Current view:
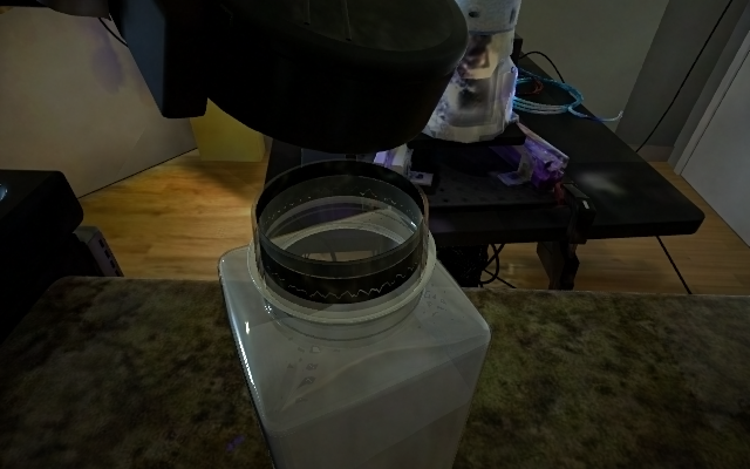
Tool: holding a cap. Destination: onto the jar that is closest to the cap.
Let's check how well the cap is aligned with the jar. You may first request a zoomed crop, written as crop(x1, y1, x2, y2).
crop(40, 0, 480, 440)
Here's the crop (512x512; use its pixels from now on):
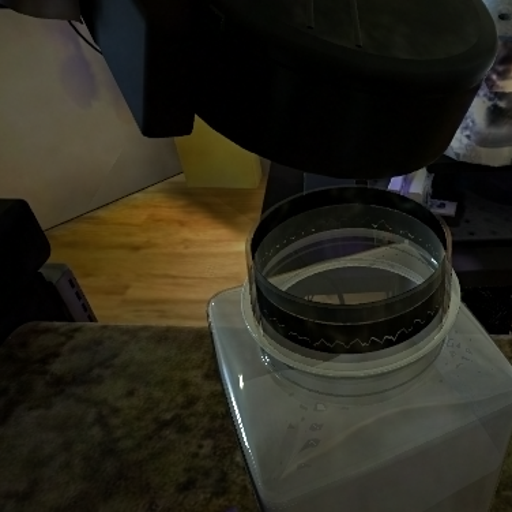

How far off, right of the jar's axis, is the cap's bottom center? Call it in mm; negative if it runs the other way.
-4

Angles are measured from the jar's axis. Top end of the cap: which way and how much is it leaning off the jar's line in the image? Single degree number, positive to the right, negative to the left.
17°

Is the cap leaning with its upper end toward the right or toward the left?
Its upper end is leaning toward the right.

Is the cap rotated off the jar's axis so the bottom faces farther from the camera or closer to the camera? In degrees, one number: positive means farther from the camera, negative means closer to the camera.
14

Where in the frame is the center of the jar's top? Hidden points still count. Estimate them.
(349, 236)

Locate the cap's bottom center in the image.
(320, 77)

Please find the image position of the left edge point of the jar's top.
(244, 242)

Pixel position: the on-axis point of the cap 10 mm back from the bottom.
(333, 26)

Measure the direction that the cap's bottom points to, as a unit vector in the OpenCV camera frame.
[-0.32, 0.58, 0.75]

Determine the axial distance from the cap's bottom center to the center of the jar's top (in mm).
37

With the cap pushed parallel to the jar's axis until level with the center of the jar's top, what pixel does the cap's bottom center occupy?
(332, 237)

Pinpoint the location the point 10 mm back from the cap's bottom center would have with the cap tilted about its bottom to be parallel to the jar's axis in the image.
(316, 19)
